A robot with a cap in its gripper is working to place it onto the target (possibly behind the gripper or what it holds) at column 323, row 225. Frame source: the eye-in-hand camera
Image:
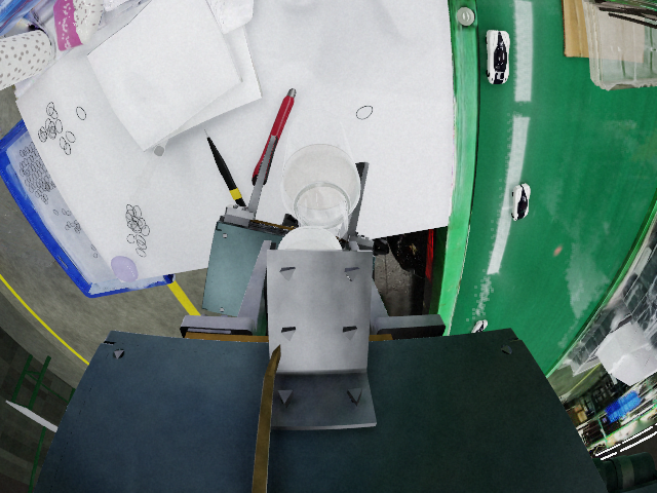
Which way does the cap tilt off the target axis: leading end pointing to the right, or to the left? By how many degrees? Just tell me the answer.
Left, 1°
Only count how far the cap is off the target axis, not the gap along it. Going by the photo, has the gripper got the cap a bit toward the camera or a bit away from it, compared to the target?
A bit away from the camera, 1.8 mm.
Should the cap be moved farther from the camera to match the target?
No
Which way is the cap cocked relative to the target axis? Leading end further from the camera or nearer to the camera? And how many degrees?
Further, 13°
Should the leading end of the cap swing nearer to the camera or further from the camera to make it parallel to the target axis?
Nearer
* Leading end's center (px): (309, 255)
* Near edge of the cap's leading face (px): (307, 225)
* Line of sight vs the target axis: 37°
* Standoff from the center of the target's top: 25.9 mm
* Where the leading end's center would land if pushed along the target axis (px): (309, 228)
